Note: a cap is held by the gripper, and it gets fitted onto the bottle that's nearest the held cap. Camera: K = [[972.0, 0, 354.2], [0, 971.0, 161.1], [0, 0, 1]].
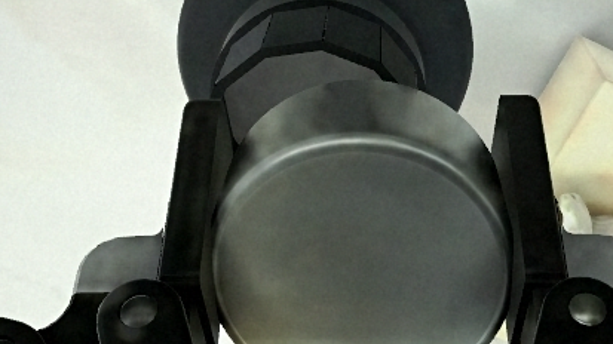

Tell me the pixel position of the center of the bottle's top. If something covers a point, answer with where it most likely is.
[311, 149]
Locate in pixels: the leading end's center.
[362, 209]
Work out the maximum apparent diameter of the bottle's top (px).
228
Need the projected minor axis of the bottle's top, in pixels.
202
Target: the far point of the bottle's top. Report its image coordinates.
[305, 247]
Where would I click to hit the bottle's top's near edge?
[318, 40]
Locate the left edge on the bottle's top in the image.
[196, 141]
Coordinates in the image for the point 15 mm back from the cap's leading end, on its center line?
[360, 251]
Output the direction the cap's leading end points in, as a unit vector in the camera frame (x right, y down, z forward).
[0.04, -0.41, 0.91]
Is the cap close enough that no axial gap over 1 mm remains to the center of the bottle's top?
No
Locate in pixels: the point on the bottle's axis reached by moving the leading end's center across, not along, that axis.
[306, 185]
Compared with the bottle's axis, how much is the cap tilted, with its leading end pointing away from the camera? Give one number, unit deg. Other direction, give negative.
1
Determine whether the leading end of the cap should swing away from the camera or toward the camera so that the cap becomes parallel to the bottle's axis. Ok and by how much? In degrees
1° toward
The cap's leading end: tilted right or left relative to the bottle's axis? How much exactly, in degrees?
1° right
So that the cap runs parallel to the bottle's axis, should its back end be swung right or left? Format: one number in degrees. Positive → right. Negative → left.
1
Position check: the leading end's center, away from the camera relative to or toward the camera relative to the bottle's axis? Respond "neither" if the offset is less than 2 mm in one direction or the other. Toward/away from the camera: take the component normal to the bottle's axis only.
Away
